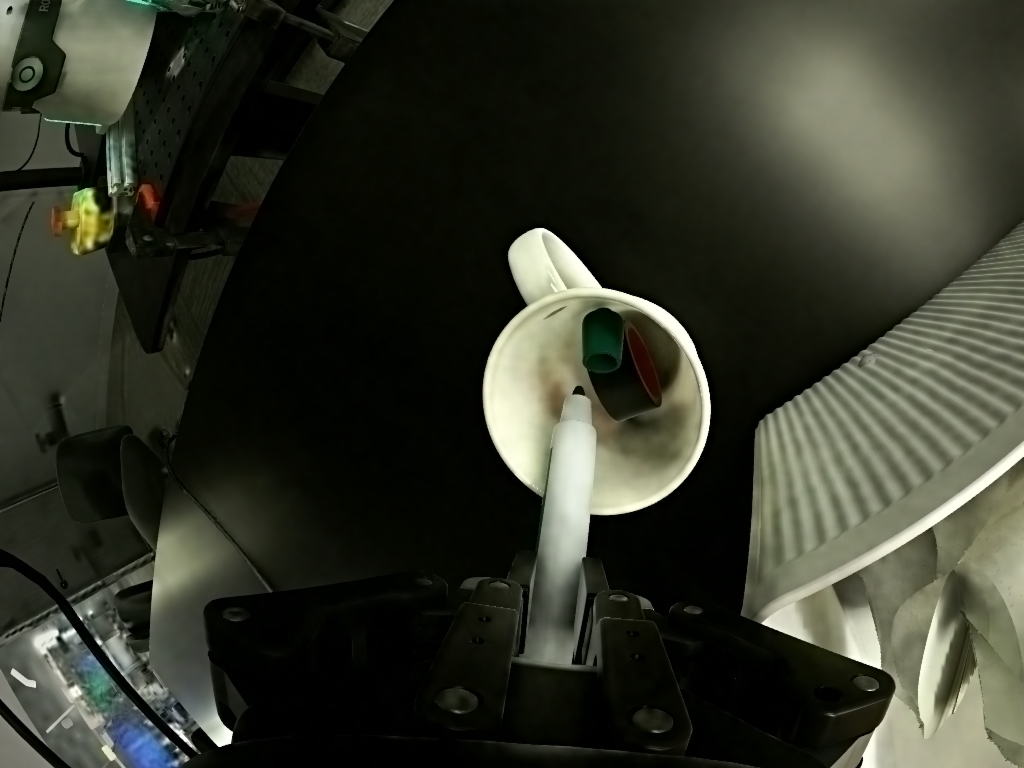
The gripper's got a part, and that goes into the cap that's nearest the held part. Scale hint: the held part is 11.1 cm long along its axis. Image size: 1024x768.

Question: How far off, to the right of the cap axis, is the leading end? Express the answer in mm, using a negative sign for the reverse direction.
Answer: -8.5
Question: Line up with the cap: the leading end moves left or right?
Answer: right
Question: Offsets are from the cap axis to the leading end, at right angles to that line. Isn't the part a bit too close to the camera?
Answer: No
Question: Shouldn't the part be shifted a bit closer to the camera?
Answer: Yes
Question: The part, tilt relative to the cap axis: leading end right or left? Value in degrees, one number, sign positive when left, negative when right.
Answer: 1
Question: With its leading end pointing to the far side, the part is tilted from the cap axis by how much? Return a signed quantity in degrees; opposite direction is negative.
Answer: 3
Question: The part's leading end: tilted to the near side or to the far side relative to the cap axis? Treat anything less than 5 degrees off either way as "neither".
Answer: neither
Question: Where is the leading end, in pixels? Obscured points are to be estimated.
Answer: (579, 387)
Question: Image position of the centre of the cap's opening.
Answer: (601, 363)
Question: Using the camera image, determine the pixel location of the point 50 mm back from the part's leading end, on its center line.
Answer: (567, 499)
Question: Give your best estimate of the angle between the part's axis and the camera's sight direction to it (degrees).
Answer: 55 degrees
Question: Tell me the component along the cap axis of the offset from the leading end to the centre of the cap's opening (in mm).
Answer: 9.9 mm
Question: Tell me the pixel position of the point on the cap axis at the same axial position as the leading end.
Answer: (600, 382)
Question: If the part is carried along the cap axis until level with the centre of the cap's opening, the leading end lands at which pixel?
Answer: (581, 368)
